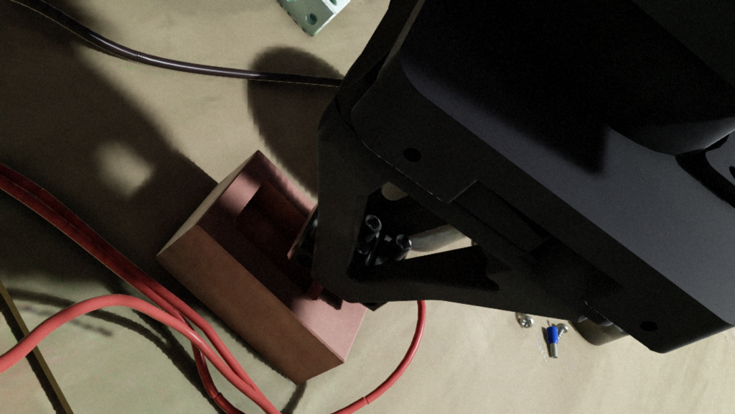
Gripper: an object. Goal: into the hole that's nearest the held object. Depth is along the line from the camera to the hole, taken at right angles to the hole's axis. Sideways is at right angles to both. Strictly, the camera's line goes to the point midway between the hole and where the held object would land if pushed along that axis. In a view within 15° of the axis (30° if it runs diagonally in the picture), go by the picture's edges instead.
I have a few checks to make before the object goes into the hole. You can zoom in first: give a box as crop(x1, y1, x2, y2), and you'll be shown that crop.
crop(140, 84, 470, 414)
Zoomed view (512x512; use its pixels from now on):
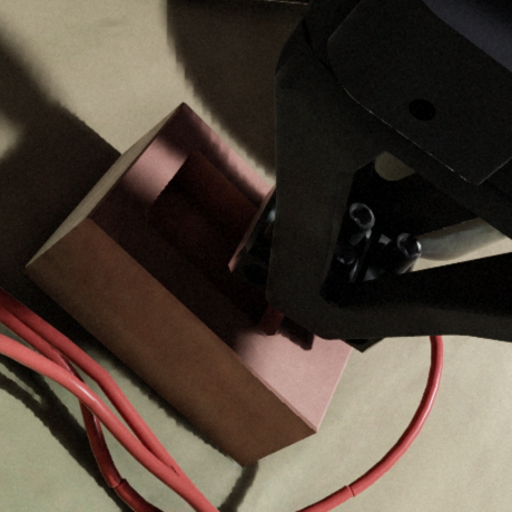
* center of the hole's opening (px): [232, 241]
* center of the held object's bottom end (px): [313, 274]
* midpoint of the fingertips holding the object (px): [318, 269]
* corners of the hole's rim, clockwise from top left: [195, 147], [312, 262], [271, 339], [141, 217]
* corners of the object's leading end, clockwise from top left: [265, 194], [395, 276], [364, 358], [223, 272]
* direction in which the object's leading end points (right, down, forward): [-0.47, 0.51, 0.72]
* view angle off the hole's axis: 47 degrees
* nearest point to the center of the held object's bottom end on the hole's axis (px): [251, 228]
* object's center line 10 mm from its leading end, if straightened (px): [348, 253]

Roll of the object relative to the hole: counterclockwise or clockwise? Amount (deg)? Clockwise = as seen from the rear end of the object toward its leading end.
4 degrees counterclockwise

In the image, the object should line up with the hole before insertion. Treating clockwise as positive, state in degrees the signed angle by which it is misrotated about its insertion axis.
-4°

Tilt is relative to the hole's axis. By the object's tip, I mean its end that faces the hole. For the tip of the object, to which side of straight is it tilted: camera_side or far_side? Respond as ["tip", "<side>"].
["tip", "far_side"]

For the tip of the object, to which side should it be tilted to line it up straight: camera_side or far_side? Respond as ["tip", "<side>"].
["tip", "camera_side"]

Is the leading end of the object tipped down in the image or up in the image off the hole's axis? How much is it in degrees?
9 degrees down

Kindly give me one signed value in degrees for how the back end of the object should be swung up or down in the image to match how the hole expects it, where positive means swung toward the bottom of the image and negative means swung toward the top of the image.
+9°

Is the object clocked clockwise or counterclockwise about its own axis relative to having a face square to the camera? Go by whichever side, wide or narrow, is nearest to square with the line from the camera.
counterclockwise

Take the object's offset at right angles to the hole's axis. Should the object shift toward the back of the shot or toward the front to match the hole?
Toward the front

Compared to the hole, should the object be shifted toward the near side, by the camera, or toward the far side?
Toward the near side, 7.9 mm.
